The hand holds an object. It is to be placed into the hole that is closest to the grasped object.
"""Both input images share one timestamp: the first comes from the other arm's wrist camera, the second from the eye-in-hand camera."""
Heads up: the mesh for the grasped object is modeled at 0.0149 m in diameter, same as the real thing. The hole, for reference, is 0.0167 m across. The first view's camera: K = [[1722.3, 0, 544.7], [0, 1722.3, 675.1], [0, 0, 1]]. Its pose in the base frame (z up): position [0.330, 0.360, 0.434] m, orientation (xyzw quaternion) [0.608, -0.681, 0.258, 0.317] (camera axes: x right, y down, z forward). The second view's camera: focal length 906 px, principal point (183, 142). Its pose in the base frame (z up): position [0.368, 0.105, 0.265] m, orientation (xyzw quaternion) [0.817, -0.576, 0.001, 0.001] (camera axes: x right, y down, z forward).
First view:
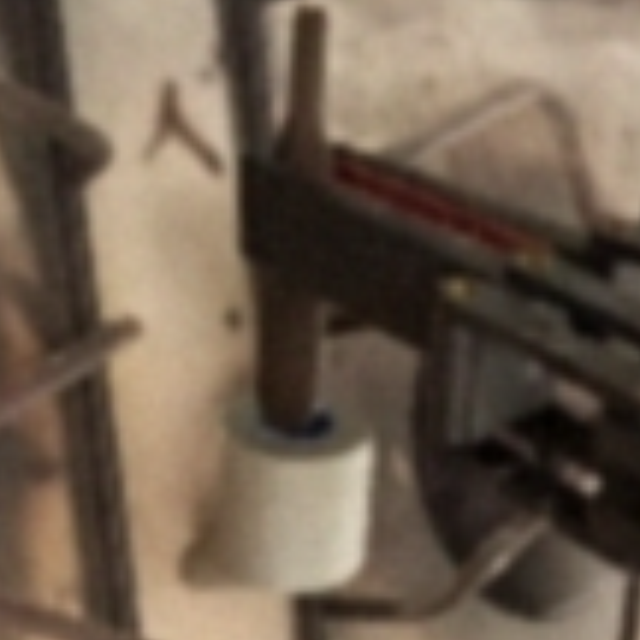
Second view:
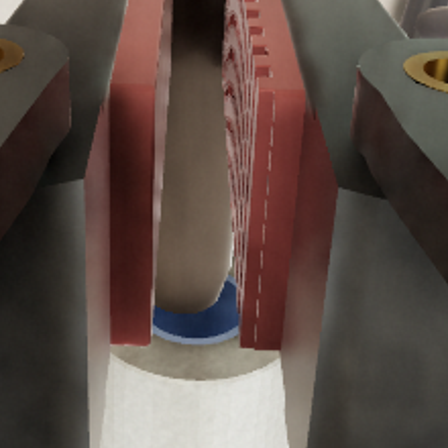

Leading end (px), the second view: (182, 294)
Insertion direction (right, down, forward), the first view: [-0.14, 0.78, 0.61]
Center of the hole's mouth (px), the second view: (194, 303)
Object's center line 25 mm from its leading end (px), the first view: (291, 323)
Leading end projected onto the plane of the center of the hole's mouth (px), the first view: (285, 421)
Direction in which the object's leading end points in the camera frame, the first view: [-0.15, 0.78, 0.61]
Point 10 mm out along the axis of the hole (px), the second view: (197, 251)

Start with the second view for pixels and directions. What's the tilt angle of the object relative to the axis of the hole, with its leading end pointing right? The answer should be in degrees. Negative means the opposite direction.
-0.1

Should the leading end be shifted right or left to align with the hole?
Right

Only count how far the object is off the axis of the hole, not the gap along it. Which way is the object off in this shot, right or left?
It's off to the left.
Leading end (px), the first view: (285, 420)
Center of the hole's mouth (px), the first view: (297, 422)
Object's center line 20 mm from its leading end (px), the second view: (188, 188)
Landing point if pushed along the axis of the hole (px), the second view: (182, 295)

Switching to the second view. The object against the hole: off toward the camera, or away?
away

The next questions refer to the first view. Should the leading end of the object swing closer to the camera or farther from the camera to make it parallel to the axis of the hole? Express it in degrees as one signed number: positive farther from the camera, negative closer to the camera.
-0.4

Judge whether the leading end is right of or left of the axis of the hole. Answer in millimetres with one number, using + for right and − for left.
-2.6

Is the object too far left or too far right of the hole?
left
